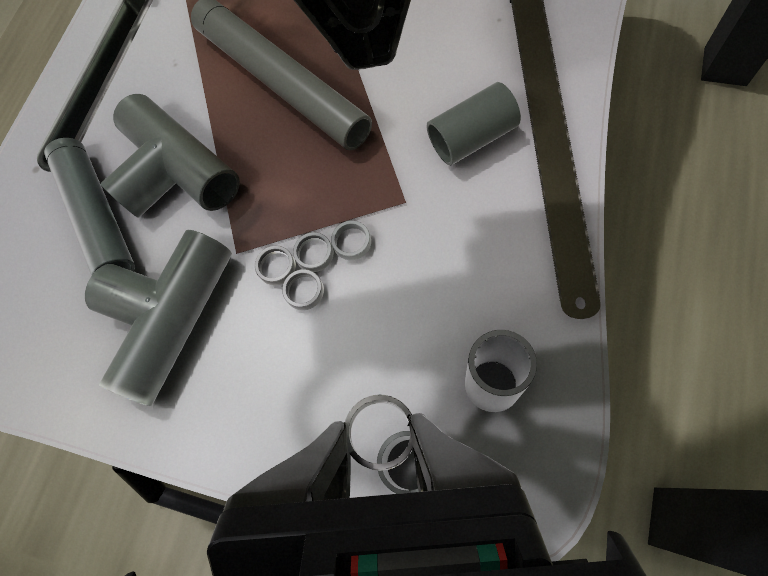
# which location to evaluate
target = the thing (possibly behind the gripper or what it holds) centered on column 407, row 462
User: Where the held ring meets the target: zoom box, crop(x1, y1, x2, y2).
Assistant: crop(280, 350, 480, 550)
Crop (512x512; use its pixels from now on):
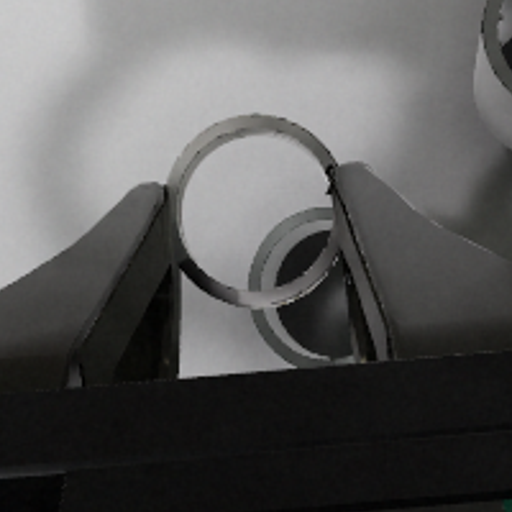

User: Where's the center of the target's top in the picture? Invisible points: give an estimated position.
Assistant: (326, 288)

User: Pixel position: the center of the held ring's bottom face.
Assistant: (257, 213)

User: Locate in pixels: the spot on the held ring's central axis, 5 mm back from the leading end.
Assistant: (255, 210)

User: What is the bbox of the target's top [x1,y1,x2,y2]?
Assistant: [247, 206, 406, 373]

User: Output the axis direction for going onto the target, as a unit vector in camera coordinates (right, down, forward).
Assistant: [0.11, 0.34, 0.94]

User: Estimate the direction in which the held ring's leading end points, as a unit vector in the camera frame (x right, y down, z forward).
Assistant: [0.04, 0.34, 0.94]

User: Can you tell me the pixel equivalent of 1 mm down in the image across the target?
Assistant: 6.4

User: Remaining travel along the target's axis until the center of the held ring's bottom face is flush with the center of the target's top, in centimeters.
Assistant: Hard to tell from nearly end-on: roughly 2.8 to 5.3 cm. A side view would settle it.

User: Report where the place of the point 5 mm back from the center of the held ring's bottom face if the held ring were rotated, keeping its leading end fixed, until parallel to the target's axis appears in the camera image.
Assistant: (253, 210)

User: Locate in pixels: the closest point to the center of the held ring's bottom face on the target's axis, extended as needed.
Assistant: (310, 281)

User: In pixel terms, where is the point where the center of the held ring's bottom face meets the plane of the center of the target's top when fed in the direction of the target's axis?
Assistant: (280, 229)

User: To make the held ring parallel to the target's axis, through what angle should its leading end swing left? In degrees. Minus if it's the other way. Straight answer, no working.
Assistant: -4

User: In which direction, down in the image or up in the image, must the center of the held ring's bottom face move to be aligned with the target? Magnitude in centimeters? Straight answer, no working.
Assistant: Down, 0.9 cm

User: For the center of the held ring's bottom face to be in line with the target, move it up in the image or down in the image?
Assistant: Down
